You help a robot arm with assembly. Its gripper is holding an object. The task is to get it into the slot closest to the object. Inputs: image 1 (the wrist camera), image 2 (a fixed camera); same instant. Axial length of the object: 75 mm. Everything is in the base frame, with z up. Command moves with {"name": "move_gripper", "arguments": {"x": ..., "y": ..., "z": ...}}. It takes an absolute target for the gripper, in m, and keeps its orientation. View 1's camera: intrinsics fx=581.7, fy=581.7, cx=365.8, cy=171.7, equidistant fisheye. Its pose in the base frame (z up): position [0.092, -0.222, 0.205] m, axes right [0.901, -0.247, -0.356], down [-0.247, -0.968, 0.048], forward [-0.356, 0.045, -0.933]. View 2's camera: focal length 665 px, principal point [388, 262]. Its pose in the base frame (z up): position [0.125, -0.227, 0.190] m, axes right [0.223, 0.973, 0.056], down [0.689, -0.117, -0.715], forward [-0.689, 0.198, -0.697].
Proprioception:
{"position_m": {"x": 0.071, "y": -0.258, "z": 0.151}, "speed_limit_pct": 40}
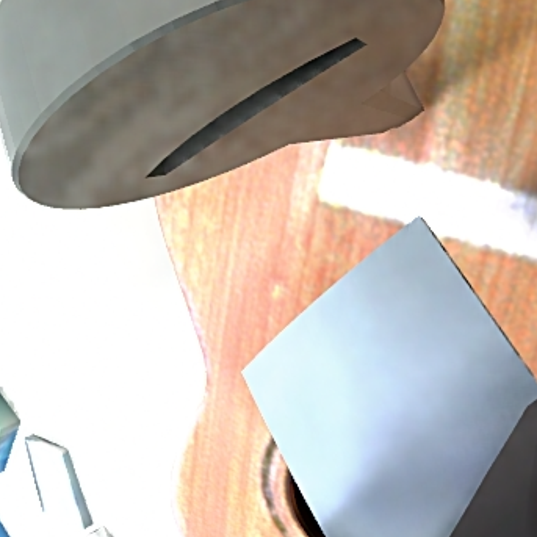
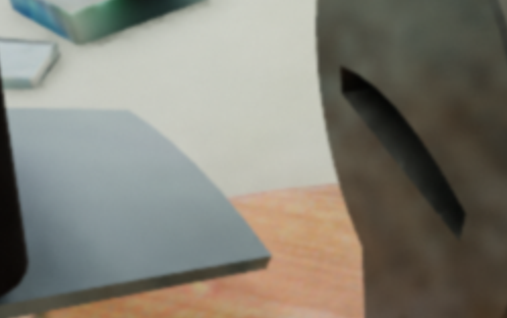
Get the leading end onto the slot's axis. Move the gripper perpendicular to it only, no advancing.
{"name": "move_gripper", "arguments": {"x": 0.071, "y": -0.258, "z": 0.151}}
